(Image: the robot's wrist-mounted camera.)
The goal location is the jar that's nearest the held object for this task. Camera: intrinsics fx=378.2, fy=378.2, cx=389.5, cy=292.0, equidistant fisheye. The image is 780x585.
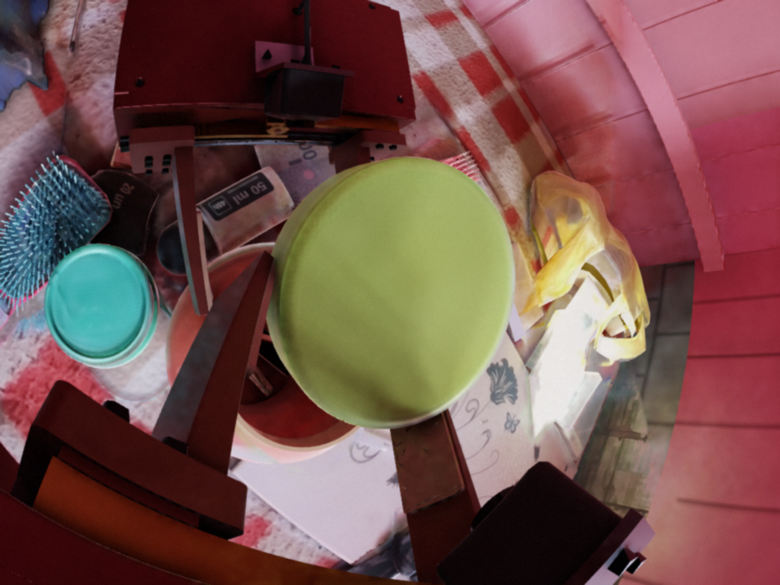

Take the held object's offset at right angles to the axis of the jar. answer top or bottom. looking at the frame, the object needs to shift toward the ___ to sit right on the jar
bottom

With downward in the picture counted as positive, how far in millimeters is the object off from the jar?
-26 mm

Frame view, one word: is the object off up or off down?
up

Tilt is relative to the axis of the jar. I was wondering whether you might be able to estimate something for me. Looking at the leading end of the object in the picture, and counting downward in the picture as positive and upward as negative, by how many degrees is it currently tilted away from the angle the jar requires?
-16°

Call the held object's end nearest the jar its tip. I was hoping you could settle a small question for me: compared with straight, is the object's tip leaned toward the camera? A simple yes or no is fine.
No

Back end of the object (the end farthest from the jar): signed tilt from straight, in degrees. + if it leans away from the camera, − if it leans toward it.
-3°

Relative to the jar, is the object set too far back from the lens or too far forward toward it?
Too far back from the lens, 10 mm.

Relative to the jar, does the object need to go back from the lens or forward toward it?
Forward toward the lens, 10 mm.
